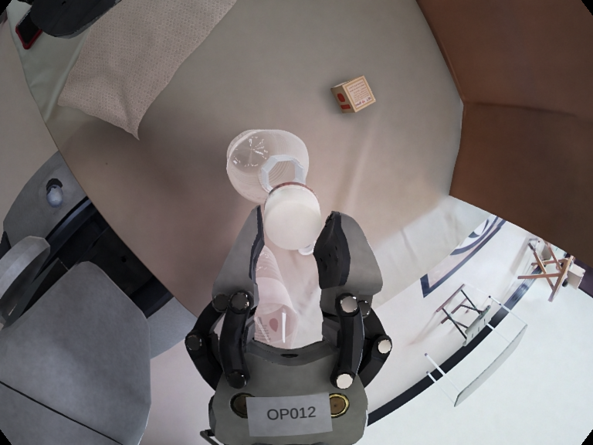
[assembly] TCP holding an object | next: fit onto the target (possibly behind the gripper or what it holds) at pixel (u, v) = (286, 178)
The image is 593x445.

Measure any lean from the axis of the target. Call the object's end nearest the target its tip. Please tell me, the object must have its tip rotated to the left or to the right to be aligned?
To the left.
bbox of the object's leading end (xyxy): [264, 181, 319, 231]
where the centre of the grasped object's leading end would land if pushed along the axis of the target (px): (287, 202)
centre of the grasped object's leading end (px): (291, 207)
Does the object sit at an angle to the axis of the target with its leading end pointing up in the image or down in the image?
up
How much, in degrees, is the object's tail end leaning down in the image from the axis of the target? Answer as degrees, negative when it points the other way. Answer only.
+8
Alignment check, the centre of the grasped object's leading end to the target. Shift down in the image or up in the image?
up
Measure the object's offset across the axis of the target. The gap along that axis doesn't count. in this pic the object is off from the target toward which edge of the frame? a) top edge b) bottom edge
b
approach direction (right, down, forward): [-0.29, -0.36, 0.89]
